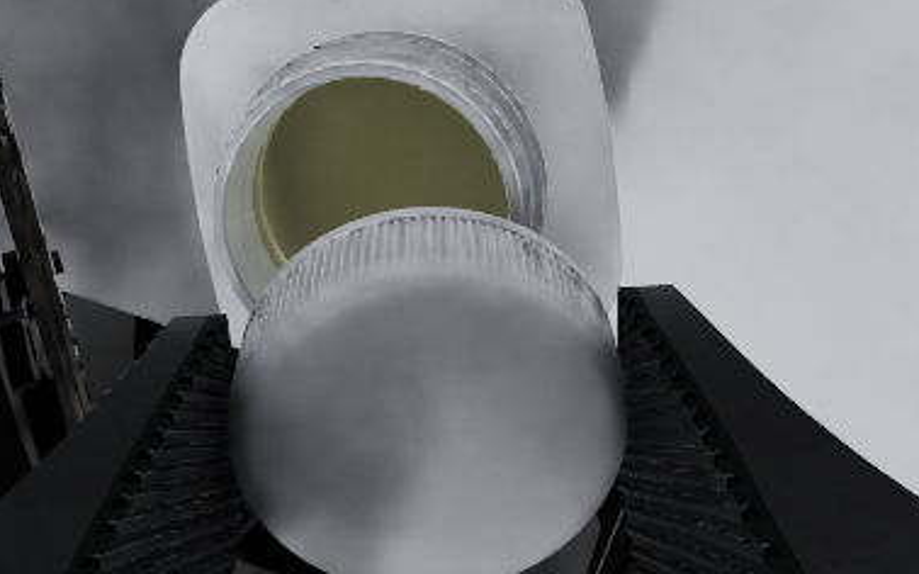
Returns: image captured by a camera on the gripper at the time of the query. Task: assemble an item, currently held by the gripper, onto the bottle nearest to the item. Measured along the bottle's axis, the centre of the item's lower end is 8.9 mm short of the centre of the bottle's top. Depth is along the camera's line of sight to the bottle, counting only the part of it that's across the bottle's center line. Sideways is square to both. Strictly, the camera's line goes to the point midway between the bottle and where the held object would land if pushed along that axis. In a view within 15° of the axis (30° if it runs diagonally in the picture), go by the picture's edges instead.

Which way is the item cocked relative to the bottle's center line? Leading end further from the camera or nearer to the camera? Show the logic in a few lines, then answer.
Leading end at (429, 374)
10 mm back along its center line: (430, 435)
If it were straight, that would be at (417, 411)
The difference has a component of 17.3 px further from the camera
At about 9.87 px/mm, that's 17.3 / 9.87 = 1.8 mm
Its tail end leans asin(1.8 / 10) = 10° that way, so its leading end points nearer to the camera
So: Nearer
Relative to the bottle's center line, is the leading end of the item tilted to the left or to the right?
Left
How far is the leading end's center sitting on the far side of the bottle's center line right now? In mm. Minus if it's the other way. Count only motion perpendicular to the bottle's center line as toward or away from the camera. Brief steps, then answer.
Leading end at (429, 374), bottle at (365, 219)
Gap along the axis ≈ 8.9 mm
Pushed straight on, it lands at (438, 346)
Its miss has a component of 81.6 px further from the camera
Scale that way ≈ 8.59 px/mm
Offset = 81.6 / 8.59 = 9.5 mm
So: +9.5
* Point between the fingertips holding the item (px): (428, 375)
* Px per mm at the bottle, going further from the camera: 8.7
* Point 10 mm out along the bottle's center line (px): (349, 241)
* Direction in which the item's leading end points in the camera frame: [-0.07, -0.36, 0.93]
